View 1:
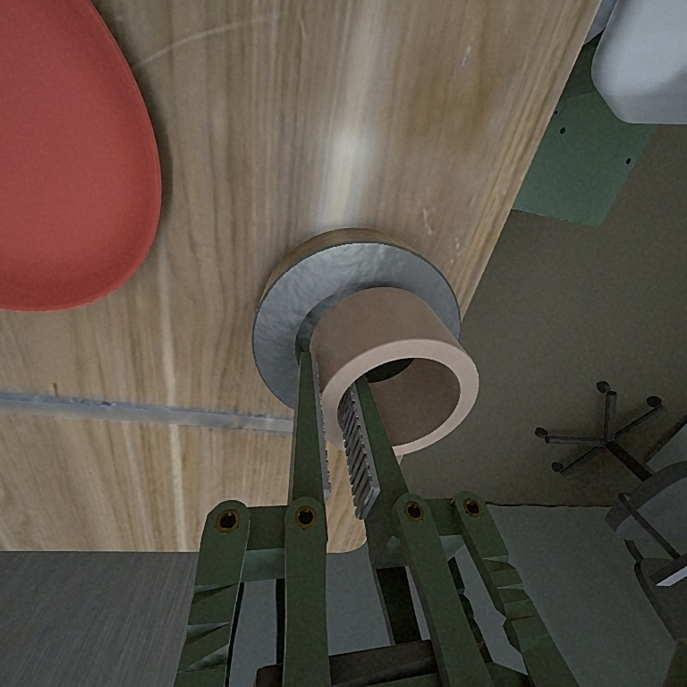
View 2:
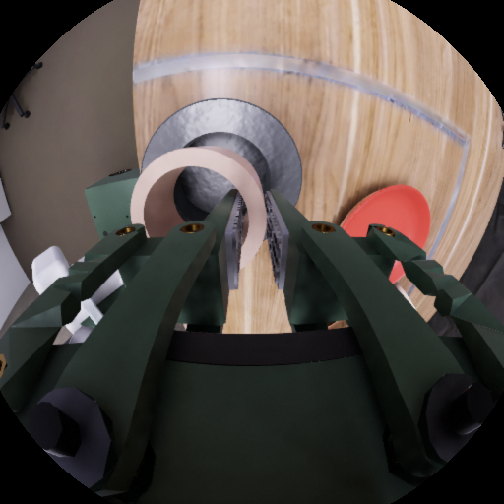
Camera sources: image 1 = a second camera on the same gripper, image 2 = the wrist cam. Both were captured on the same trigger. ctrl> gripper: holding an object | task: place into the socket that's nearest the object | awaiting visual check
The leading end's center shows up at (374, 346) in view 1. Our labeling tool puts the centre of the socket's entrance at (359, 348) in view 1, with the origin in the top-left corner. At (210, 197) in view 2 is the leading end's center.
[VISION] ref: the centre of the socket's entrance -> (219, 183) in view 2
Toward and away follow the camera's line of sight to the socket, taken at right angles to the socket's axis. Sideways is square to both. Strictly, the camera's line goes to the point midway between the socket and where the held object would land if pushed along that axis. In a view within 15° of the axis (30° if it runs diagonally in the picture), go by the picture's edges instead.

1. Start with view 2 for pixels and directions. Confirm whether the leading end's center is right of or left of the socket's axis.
Left
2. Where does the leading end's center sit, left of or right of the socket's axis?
Left
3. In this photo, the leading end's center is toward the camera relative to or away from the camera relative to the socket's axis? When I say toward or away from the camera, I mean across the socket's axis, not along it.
Away
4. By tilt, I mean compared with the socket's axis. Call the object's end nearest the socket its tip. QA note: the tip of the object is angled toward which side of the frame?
Right
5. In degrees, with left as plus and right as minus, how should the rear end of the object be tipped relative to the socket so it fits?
-5.5°
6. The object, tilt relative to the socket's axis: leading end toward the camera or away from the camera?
Away
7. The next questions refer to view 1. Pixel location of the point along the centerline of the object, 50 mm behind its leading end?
(399, 407)
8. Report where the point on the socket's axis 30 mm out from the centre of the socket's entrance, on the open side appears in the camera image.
(366, 375)
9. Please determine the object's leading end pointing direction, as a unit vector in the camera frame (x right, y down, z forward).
[-0.15, -0.57, 0.81]
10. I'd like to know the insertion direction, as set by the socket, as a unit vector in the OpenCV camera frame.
[-0.10, -0.50, 0.86]
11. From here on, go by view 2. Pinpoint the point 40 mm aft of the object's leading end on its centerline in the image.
(197, 216)
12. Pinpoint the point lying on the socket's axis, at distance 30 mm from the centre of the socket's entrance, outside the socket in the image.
(215, 195)
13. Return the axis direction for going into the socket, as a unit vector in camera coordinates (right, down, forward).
[-0.07, -0.58, 0.81]
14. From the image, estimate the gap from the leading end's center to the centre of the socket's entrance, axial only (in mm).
9.9 mm
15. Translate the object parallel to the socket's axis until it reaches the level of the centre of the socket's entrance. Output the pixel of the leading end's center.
(211, 193)
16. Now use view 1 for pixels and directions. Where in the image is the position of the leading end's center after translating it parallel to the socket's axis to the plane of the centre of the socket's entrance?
(371, 338)
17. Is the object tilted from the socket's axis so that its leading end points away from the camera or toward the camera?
Toward
